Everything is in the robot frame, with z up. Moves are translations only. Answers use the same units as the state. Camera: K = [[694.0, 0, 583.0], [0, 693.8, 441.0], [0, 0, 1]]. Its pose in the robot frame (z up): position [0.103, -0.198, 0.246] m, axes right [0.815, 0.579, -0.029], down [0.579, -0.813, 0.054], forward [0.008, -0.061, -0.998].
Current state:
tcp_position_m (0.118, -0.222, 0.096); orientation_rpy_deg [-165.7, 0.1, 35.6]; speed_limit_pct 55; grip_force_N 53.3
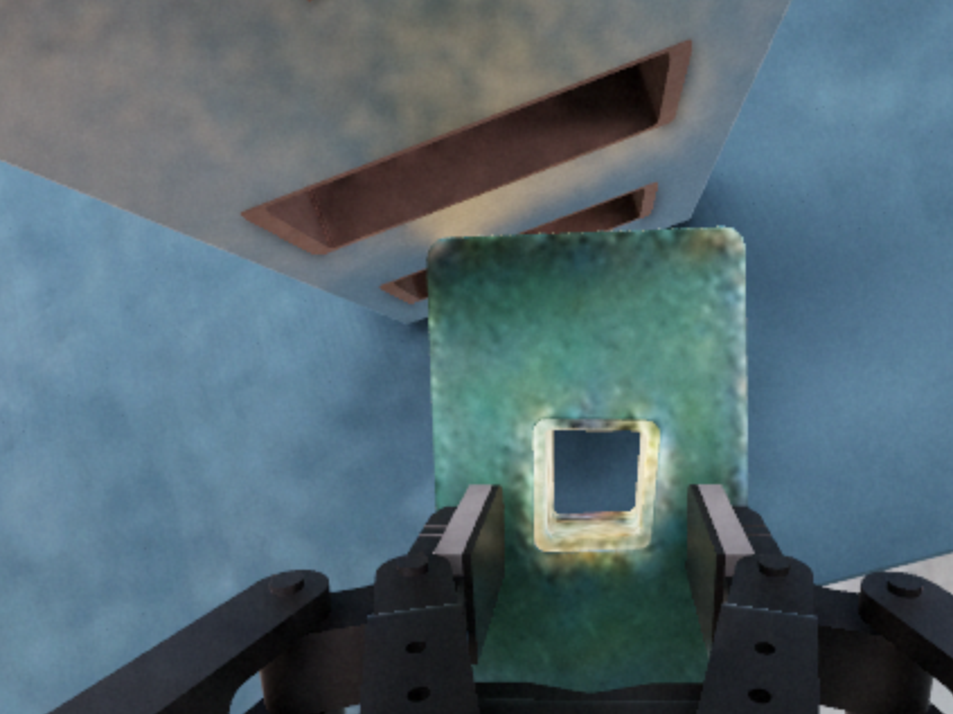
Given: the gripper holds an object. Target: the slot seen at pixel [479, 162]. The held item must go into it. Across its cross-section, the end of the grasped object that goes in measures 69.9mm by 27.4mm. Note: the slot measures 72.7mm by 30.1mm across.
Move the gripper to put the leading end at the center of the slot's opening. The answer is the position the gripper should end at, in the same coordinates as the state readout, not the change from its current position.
(0.099, -0.228, 0.129)
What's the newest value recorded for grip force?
53.3 N
